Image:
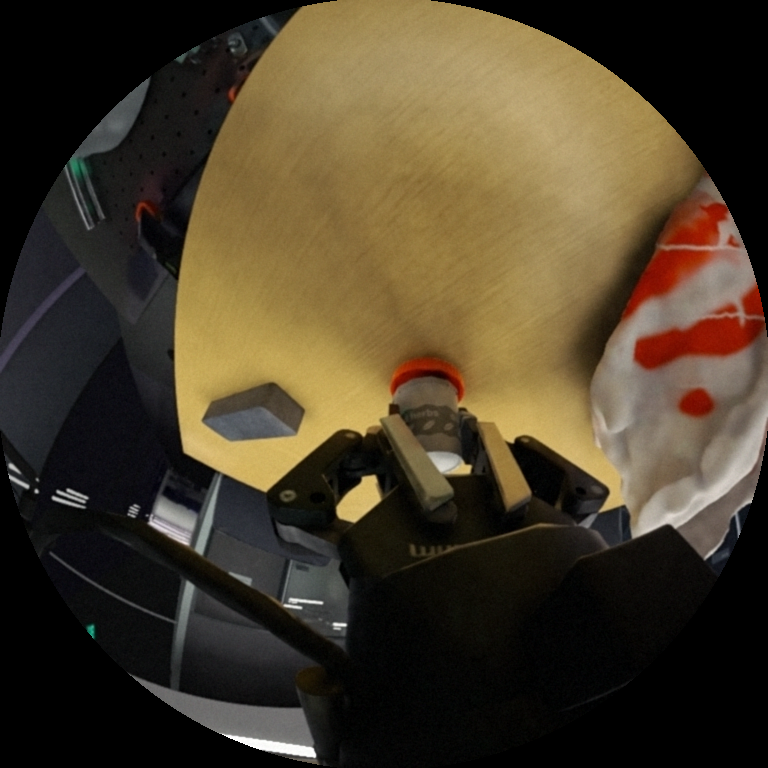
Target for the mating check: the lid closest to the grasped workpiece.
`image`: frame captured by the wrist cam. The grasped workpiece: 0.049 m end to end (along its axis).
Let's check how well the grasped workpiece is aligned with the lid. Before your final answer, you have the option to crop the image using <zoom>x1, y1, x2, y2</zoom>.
<zoom>320, 310, 480, 470</zoom>
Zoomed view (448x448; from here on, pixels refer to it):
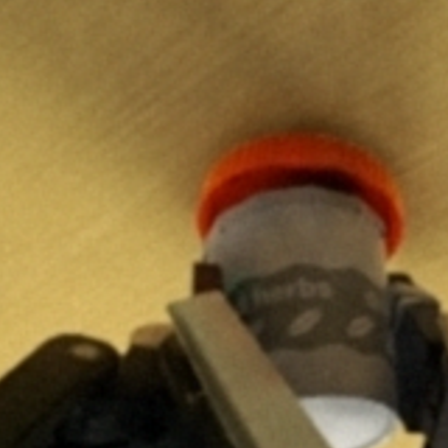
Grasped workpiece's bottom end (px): (295, 249)
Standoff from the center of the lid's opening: 4.7 mm
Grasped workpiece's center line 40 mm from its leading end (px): (309, 395)
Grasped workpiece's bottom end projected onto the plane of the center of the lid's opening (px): (296, 233)
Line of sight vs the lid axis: 52°
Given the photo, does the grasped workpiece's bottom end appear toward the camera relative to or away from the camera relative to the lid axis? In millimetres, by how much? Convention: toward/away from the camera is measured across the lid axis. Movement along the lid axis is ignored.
Away, 0.6 mm
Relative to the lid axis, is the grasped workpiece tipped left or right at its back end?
Right
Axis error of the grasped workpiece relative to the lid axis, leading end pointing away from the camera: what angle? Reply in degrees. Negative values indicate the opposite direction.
1
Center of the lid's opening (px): (299, 232)
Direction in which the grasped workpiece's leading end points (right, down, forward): [0.01, -0.75, 0.66]
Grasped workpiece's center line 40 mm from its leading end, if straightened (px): (284, 397)
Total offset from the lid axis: 1.1 mm
